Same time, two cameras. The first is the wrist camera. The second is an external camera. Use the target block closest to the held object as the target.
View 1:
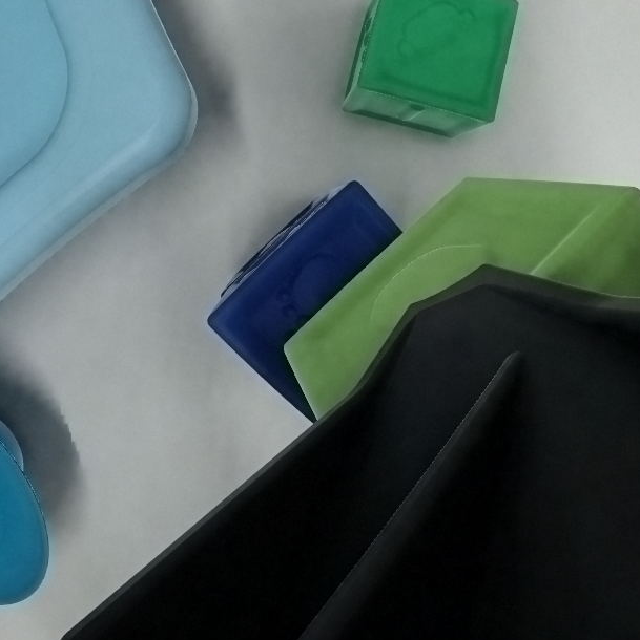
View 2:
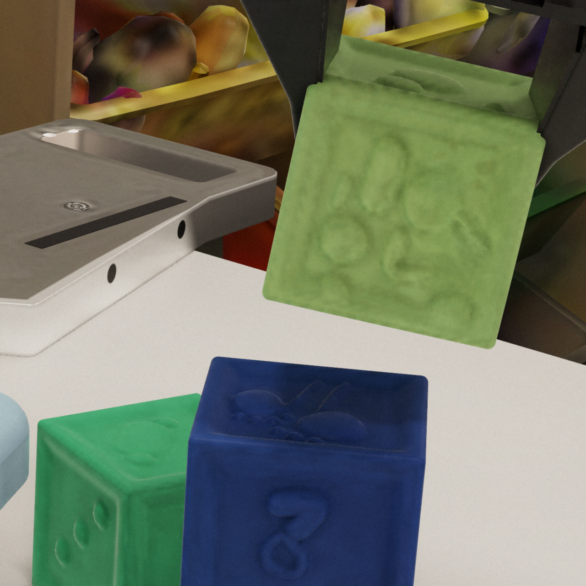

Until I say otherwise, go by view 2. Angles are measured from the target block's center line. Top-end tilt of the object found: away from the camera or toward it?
The top end is tilted 2.2° away from the camera.

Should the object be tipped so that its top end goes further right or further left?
left

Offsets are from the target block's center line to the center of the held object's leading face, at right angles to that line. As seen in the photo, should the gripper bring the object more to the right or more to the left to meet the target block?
It should bring it more to the left.

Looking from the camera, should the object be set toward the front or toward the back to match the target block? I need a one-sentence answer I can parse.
It should be set toward the front.

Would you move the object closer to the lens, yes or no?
Yes
